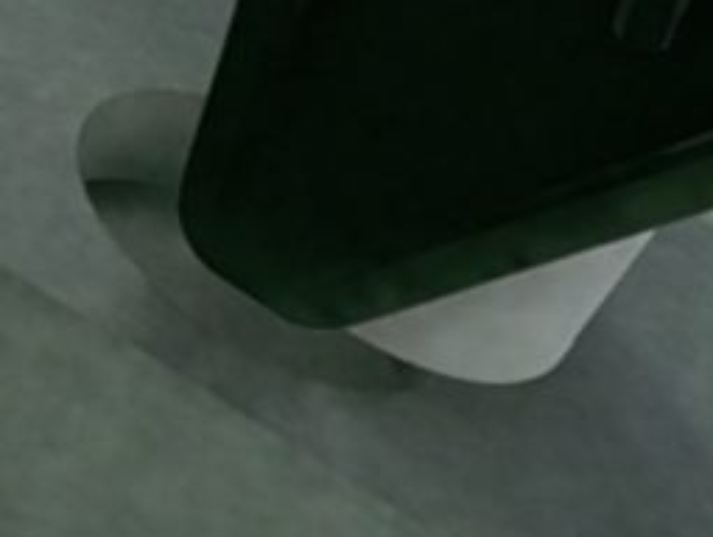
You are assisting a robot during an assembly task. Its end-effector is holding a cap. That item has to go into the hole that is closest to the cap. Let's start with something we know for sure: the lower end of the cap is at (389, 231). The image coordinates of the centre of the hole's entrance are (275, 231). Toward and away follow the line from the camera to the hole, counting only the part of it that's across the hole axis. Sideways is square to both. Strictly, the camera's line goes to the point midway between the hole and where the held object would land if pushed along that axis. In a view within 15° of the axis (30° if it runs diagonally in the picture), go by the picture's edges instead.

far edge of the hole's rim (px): (333, 152)
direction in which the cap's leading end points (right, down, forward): [-0.45, 0.75, 0.48]
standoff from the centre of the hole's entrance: 2.6 mm
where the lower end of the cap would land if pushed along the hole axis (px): (371, 258)
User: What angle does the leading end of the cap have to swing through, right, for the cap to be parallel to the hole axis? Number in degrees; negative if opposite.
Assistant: 0
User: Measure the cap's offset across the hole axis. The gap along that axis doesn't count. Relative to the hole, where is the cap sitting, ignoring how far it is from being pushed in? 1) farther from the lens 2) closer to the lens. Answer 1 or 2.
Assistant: 1
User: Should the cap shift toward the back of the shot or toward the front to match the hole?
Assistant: Toward the front
